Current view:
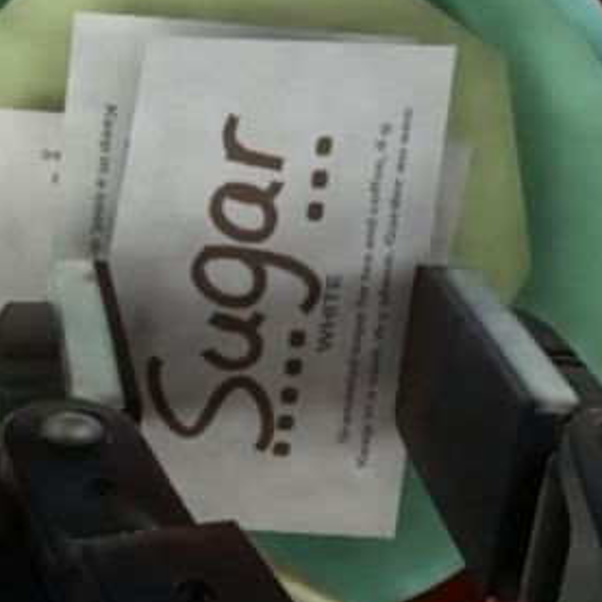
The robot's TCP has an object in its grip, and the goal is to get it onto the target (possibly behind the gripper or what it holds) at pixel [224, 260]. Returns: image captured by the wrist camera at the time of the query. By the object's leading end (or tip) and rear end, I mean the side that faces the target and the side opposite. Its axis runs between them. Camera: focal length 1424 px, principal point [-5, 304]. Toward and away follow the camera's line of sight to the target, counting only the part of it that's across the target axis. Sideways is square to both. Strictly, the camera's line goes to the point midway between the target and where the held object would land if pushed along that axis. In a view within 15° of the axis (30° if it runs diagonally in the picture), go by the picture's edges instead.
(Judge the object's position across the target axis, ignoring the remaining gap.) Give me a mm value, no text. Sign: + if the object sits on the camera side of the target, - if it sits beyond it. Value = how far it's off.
-1.6
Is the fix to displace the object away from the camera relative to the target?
No
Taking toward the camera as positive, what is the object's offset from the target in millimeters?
-1.6 mm
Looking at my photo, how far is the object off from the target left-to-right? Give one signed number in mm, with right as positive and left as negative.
+2.0 mm
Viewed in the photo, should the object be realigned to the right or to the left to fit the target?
Left
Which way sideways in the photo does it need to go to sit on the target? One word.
left
